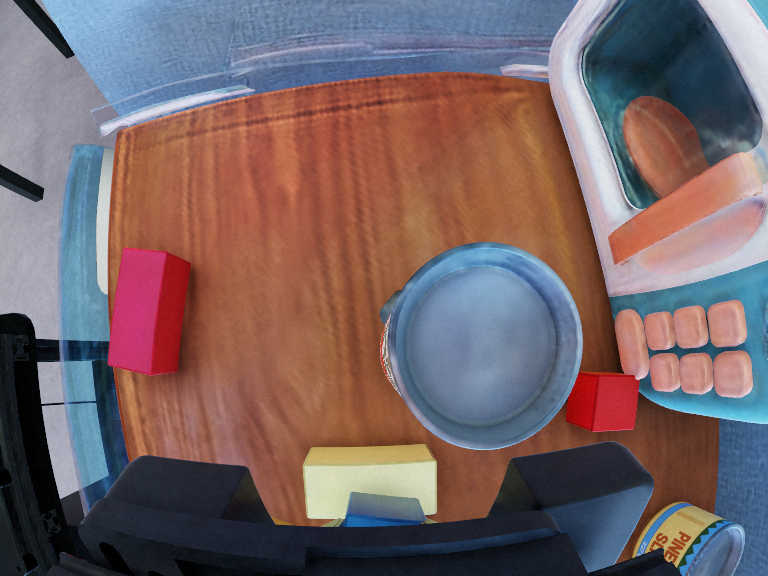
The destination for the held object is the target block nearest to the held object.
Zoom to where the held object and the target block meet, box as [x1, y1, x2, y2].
[260, 336, 500, 576]
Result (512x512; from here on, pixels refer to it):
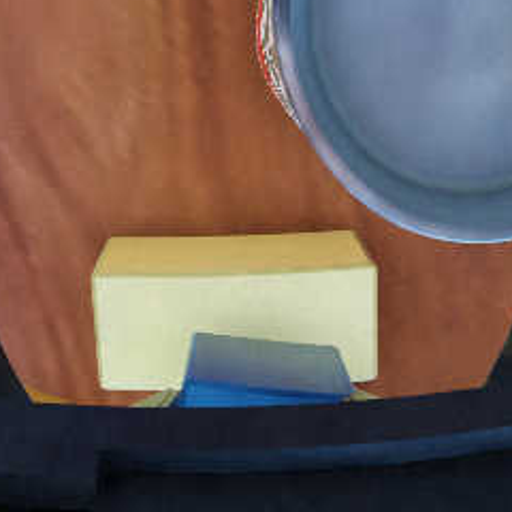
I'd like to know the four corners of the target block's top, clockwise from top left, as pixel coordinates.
(89, 272), (377, 263), (377, 381), (98, 390)
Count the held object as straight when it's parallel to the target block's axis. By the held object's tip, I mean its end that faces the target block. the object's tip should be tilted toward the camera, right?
yes
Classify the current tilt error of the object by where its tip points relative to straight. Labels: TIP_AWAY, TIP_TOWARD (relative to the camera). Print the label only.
TIP_AWAY
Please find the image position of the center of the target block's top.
(236, 332)
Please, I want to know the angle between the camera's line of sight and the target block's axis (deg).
22 degrees
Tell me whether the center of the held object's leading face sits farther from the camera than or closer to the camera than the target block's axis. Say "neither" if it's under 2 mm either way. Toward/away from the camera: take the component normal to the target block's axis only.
farther
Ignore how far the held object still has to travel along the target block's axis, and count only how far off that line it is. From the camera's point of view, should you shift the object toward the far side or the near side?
The near side
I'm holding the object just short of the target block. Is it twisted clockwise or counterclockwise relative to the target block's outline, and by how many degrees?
Clockwise, 9 degrees.
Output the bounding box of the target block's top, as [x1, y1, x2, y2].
[89, 263, 377, 390]
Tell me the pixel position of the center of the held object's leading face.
(257, 405)
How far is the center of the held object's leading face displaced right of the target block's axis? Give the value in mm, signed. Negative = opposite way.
3.2
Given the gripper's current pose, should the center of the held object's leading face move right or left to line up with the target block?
left
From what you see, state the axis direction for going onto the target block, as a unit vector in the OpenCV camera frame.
[-0.05, 0.13, 0.99]
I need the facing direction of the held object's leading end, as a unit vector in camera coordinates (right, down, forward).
[-0.03, 0.21, 0.98]
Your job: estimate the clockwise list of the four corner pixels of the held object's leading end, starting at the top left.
(192, 329), (340, 345), (319, 473), (175, 459)
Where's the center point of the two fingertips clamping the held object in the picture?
(250, 405)
